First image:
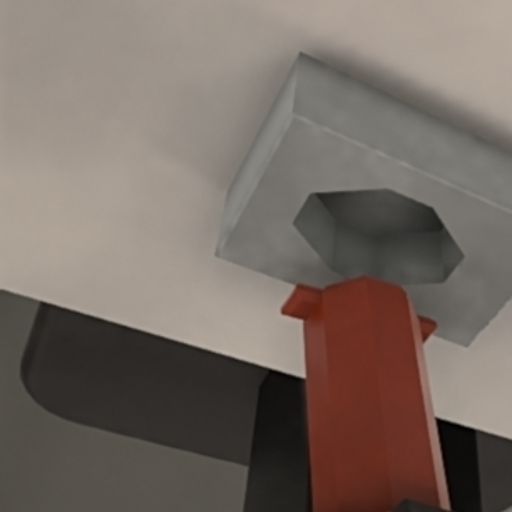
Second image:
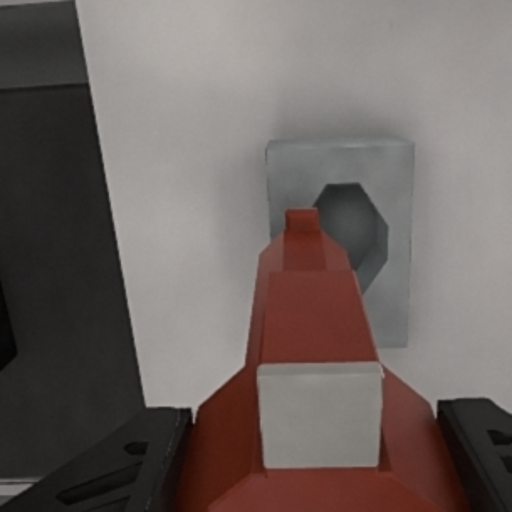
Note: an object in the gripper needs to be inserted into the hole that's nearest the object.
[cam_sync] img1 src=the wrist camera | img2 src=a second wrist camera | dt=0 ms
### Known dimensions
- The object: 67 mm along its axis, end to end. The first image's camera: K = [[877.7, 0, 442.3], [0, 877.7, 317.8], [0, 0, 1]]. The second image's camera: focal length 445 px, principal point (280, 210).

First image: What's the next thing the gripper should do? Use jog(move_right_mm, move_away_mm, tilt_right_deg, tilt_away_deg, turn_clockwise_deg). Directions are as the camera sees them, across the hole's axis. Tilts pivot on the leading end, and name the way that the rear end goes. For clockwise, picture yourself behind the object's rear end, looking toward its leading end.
jog(3.6, -10.0, -6, -3, 0)
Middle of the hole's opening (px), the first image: (380, 240)
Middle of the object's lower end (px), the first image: (360, 309)
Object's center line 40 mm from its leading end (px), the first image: (381, 499)
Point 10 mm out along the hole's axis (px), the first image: (380, 277)
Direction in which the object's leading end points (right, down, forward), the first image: [-0.14, -0.76, 0.63]
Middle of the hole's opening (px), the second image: (343, 244)
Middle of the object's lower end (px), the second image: (302, 262)
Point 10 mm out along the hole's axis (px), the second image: (347, 258)
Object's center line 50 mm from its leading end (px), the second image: (313, 438)
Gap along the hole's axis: 8.3 mm
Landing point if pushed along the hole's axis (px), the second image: (301, 250)
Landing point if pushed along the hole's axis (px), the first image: (361, 278)
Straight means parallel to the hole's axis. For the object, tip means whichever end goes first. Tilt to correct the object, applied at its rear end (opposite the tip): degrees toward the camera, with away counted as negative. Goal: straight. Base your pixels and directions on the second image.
6.6°
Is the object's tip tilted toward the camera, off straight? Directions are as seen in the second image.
Yes.
